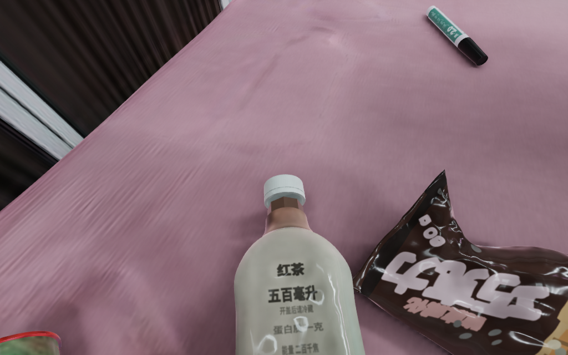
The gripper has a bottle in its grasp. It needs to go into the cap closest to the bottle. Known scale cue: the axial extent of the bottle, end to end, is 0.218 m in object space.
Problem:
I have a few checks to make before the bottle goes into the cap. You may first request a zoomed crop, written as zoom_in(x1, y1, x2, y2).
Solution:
zoom_in(180, 140, 390, 350)
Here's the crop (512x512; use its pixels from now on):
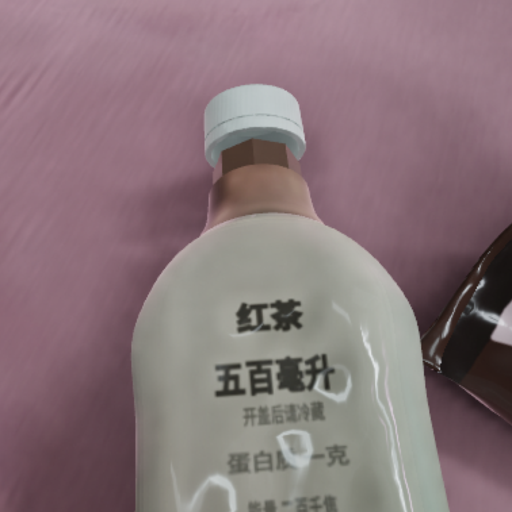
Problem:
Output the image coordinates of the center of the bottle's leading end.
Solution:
[256, 168]
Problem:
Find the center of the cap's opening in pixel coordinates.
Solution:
[255, 153]
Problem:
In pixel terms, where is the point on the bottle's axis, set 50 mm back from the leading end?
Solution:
[271, 331]
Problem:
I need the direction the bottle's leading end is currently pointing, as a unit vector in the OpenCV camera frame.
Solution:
[-0.07, -0.66, 0.75]
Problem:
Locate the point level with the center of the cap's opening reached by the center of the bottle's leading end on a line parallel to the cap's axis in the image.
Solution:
[254, 147]
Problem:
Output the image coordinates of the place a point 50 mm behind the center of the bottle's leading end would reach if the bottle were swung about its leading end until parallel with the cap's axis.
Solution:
[272, 348]
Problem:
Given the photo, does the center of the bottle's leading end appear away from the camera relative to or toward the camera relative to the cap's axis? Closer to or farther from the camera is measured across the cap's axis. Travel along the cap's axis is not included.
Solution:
toward
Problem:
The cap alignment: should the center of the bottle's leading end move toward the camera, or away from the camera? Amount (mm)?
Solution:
away, 3.7 mm
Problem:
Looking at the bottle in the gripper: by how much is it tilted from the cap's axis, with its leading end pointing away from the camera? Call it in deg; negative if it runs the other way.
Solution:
14
